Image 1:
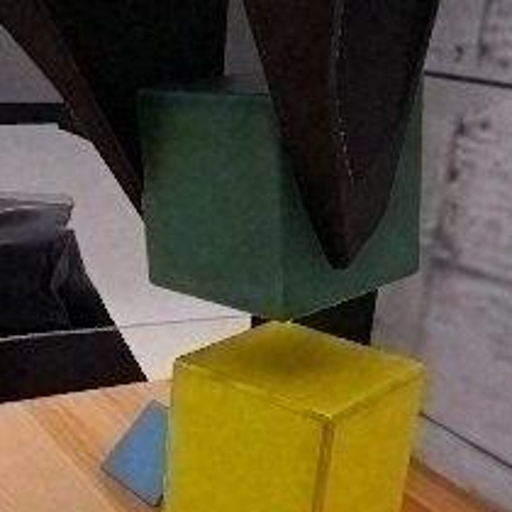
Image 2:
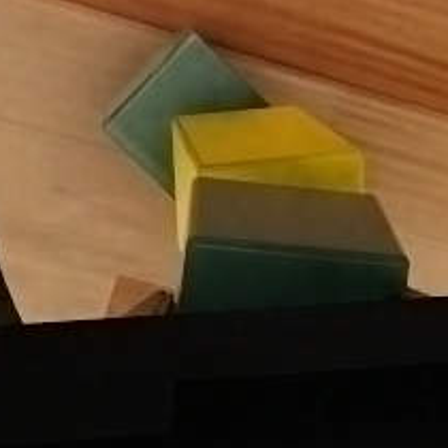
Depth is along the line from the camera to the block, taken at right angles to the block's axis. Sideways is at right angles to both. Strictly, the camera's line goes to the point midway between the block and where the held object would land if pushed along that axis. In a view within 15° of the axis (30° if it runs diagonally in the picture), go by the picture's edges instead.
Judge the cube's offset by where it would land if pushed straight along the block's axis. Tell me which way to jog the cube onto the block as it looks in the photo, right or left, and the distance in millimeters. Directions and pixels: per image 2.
Right, 4.4 millimeters
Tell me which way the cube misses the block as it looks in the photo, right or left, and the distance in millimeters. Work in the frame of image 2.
Left, 4.4 millimeters
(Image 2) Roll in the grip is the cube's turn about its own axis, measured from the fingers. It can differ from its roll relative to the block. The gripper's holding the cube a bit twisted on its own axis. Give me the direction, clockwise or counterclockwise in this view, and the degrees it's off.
Clockwise, 9°
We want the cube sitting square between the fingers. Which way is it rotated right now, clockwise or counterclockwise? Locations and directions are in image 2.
Right now it's rotated clockwise, by 9°.
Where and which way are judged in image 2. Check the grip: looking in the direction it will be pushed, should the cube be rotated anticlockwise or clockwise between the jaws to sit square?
It should be rotated anticlockwise between the jaws.
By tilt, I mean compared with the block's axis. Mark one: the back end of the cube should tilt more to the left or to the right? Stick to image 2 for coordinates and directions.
right
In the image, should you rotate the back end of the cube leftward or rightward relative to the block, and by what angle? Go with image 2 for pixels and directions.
Rightward, 8°
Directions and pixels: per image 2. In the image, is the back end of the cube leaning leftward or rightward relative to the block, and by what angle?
Leftward, 8°
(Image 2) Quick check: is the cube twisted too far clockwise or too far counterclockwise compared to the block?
clockwise
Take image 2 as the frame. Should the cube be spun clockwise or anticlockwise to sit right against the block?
anticlockwise
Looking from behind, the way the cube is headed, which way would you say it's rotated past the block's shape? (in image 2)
Clockwise.
